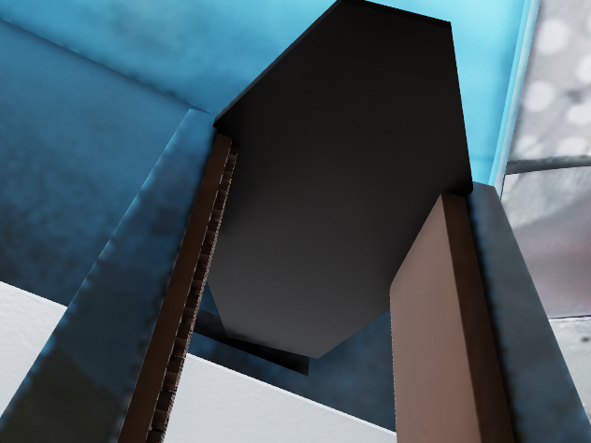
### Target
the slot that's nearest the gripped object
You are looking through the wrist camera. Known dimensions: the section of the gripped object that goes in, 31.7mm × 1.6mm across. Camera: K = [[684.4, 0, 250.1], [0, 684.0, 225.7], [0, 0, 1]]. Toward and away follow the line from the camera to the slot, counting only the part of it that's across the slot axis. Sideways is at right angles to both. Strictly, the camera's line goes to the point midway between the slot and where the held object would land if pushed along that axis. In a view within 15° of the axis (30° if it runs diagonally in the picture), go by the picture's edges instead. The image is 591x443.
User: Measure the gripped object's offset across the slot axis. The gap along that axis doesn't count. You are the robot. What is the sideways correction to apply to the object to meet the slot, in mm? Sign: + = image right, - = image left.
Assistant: -9.4 mm

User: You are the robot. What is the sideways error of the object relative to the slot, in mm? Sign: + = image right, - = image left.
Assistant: +9.4 mm

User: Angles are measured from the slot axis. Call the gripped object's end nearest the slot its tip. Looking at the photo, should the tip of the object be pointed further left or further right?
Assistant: It should be pointed further left.

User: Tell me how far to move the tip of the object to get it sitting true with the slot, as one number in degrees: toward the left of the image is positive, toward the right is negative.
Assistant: 9.8°

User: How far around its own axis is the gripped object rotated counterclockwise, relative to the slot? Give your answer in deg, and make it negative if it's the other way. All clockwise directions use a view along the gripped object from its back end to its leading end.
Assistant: -0.3

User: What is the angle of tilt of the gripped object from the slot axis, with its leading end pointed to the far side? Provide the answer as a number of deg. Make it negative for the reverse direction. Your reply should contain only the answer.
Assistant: 10.1

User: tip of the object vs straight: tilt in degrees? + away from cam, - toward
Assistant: +10.1°

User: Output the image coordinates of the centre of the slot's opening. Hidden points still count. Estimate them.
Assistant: x=218, y=328

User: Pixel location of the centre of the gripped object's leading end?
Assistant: x=273, y=344

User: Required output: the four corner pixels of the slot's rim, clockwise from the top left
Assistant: x=127, y=280, x=309, y=352, x=308, y=376, x=118, y=302

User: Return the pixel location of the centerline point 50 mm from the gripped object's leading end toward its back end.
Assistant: x=358, y=115

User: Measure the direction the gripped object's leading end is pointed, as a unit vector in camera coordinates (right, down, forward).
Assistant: [-0.18, 0.68, 0.72]

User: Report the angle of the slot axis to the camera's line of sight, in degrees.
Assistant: 43.6 deg

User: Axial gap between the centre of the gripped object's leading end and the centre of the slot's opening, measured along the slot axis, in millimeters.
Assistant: 2.9 mm

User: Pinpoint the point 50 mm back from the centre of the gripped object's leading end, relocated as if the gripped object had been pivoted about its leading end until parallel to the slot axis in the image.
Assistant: x=438, y=120

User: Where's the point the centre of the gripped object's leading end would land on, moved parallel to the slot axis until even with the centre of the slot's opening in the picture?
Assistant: x=266, y=353
